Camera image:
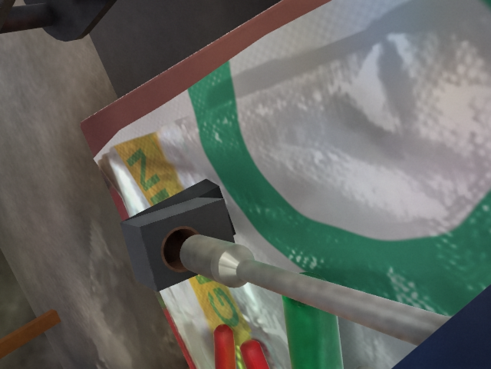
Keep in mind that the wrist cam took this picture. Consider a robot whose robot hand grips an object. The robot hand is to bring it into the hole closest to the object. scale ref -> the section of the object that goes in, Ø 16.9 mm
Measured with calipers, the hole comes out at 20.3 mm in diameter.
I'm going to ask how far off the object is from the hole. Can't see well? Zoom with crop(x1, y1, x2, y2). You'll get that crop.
crop(90, 170, 270, 350)
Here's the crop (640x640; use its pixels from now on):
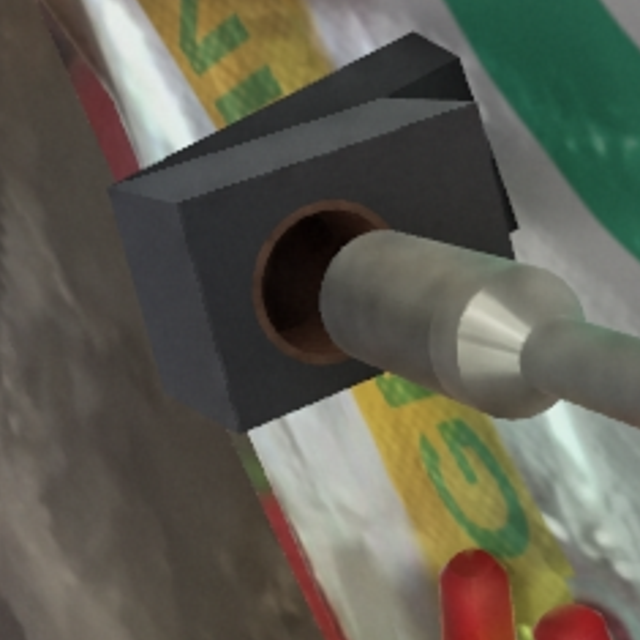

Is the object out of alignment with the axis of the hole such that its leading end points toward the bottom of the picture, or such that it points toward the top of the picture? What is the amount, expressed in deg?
up, 1.5 deg

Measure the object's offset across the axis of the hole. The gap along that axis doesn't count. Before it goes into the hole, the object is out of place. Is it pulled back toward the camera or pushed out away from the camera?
Pulled back

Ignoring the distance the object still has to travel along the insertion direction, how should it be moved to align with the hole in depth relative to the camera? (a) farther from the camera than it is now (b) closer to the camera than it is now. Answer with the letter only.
a
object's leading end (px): x=379, y=295
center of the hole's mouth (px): x=330, y=282
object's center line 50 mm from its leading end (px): x=587, y=369
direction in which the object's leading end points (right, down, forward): [-0.51, -0.02, 0.86]
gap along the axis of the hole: 21.8 mm
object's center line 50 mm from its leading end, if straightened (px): x=592, y=356
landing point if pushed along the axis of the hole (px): x=312, y=275
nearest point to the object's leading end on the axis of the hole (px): x=398, y=301
